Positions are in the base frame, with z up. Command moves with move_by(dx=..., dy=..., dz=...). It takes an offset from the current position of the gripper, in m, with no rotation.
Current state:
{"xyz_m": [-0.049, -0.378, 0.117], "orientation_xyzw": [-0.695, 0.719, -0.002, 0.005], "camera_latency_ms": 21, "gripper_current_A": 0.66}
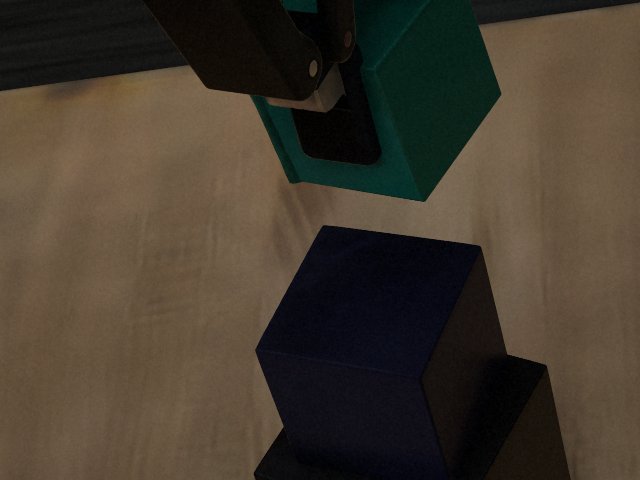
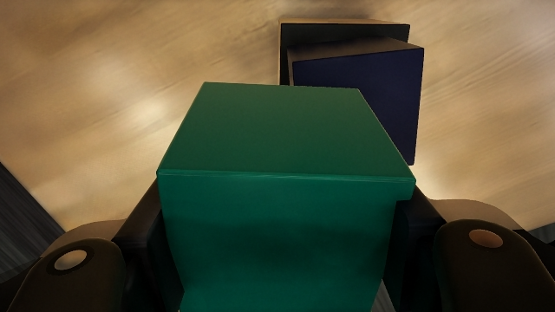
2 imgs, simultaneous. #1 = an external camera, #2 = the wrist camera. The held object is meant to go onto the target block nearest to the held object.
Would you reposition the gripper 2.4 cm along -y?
move_by(dx=0.000, dy=-0.024, dz=0.000)
